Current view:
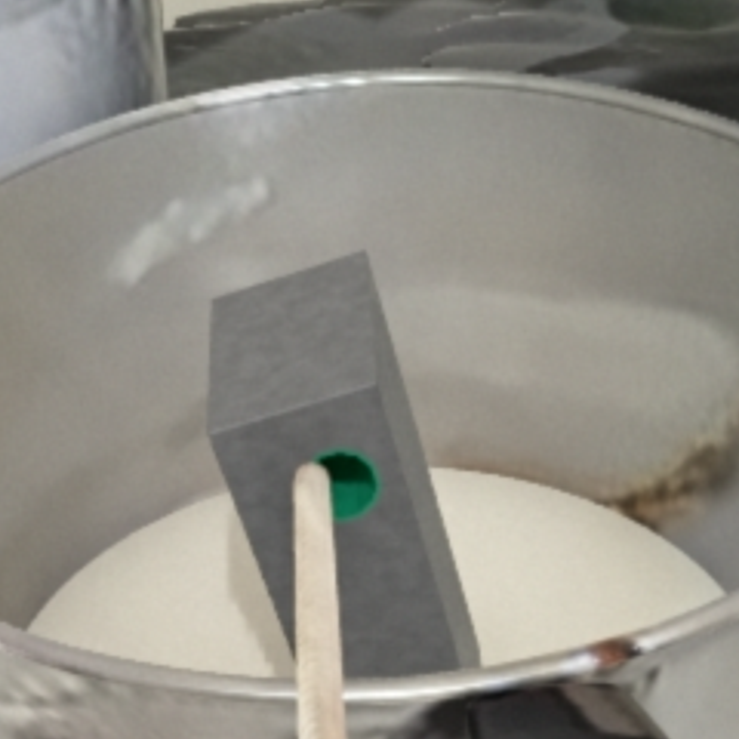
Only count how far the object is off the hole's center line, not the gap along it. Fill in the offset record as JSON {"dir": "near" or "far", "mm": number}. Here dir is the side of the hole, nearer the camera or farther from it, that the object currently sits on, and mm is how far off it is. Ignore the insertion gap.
{"dir": "near", "mm": 4.1}
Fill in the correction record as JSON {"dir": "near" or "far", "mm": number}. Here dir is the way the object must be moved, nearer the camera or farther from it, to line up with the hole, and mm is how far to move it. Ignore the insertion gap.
{"dir": "far", "mm": 4.1}
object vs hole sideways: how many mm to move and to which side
4.3 mm, right
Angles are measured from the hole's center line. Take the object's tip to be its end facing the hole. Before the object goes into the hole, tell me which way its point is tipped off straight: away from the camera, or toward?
Away
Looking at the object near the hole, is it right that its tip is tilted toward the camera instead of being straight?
No
